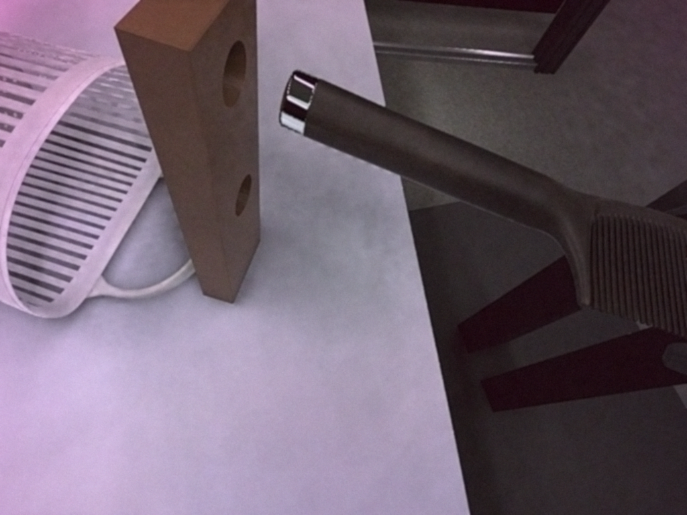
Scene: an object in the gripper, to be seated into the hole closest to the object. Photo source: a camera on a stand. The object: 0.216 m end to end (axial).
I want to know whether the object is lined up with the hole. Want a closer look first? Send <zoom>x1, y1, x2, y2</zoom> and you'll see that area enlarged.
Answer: <zoom>160, 0, 540, 380</zoom>
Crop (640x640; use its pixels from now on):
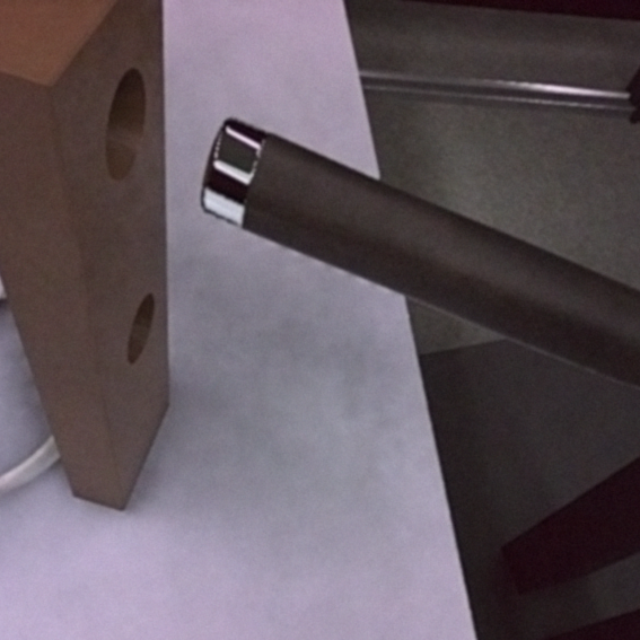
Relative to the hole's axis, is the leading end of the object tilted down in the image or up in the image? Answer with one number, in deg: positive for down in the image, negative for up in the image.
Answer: -3
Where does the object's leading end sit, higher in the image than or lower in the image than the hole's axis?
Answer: lower
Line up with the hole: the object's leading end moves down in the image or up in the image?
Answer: up
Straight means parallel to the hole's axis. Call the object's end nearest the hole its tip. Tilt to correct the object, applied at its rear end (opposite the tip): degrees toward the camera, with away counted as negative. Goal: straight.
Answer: 3°
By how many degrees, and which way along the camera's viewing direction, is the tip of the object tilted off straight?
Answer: 3° toward the camera
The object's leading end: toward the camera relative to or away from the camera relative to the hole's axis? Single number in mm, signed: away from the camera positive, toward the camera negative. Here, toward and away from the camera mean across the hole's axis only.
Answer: 1.4
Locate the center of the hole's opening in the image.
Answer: x=126, y=126
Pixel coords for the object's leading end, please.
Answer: x=212, y=164
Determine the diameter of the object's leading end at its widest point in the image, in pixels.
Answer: 101 px
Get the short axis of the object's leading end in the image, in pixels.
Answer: 15 px
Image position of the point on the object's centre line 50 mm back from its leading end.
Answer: x=448, y=254
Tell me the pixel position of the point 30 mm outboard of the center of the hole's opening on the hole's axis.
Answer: x=276, y=174
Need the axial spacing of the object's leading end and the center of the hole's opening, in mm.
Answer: 17.3 mm
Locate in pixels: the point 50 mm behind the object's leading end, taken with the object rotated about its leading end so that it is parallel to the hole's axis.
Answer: x=456, y=241
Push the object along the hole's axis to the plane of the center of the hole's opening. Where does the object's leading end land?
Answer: x=127, y=136
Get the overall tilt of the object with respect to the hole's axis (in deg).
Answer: 4°
